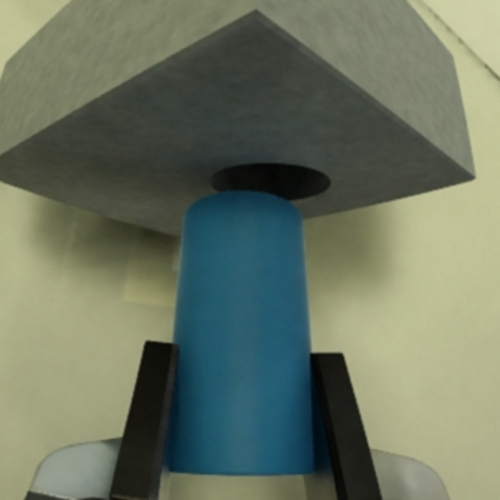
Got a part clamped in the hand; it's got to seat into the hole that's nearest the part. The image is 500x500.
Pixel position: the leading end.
(243, 222)
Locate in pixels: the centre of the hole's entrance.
(269, 184)
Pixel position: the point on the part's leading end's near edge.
(242, 188)
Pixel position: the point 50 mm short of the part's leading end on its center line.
(241, 432)
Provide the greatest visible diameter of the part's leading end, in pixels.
120 px
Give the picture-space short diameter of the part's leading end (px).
60 px
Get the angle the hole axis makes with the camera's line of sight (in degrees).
72°
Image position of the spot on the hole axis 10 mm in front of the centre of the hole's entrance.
(269, 223)
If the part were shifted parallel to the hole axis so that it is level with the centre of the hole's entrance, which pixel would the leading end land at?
(244, 184)
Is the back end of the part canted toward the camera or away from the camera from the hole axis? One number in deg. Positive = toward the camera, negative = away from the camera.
+16
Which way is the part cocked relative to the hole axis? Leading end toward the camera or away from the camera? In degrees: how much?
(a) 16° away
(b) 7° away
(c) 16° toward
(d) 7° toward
a
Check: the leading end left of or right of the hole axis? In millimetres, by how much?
left, 6.2 mm
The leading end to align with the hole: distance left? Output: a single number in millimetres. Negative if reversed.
-6.2
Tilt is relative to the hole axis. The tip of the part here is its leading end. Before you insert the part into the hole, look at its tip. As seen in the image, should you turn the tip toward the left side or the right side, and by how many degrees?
The right side, 2 degrees
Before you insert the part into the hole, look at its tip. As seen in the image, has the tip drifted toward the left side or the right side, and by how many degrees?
The left side, 2 degrees
